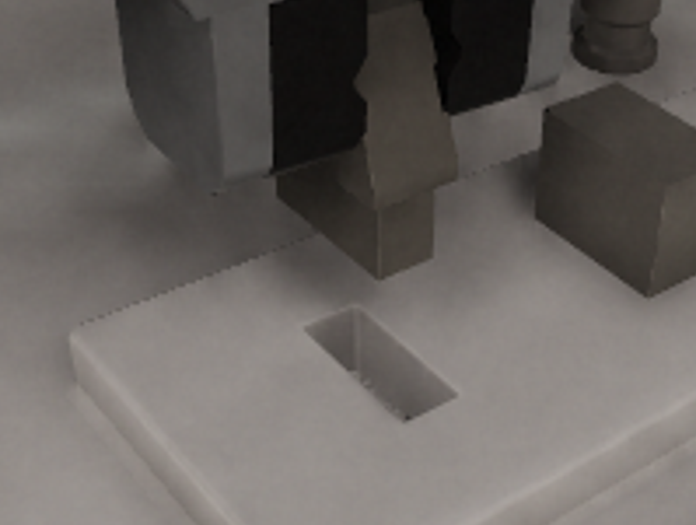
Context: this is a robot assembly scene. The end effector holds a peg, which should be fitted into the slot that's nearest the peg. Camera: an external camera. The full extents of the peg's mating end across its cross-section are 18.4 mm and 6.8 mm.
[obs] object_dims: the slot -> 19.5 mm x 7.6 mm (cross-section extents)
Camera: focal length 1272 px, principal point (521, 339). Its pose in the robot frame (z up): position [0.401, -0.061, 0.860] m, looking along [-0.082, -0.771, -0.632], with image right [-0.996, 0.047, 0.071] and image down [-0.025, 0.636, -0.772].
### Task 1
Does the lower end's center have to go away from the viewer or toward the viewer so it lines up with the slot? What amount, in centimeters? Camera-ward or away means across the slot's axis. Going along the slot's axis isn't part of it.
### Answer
0.25 cm toward
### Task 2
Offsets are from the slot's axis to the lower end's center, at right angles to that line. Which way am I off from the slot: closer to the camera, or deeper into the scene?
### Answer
Deeper into the scene.
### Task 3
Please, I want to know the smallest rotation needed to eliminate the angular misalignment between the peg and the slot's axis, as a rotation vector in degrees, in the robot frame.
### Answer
[0, 0, 0]
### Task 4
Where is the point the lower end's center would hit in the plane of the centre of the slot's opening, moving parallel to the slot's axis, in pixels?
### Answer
(354, 344)
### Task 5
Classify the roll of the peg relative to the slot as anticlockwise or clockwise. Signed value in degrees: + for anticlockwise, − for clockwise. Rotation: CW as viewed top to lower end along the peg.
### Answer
0
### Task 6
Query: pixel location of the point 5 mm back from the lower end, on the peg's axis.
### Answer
(352, 185)
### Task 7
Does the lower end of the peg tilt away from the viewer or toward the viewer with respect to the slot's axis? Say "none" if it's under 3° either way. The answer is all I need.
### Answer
none
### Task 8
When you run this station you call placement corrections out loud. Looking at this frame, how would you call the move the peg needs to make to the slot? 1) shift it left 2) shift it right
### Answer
2
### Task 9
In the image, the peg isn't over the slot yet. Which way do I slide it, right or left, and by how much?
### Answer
Right, 2.6 mm
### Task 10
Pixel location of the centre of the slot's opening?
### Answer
(378, 359)
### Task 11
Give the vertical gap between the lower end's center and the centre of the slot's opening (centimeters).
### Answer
1.59
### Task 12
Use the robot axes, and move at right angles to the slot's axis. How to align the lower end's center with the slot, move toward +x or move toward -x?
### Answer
-x
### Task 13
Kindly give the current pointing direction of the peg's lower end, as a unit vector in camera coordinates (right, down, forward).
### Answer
[-0.08, 0.77, 0.63]
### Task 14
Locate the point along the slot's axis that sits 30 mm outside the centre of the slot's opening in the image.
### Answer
(378, 118)
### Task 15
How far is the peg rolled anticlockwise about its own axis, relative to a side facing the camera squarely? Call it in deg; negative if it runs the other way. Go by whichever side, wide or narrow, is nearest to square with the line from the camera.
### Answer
35
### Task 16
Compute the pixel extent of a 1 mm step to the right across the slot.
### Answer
9.1
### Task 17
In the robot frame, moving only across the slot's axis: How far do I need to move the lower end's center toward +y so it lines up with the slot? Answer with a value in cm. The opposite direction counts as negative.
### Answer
0.24
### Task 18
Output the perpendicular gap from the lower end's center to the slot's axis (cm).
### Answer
0.37
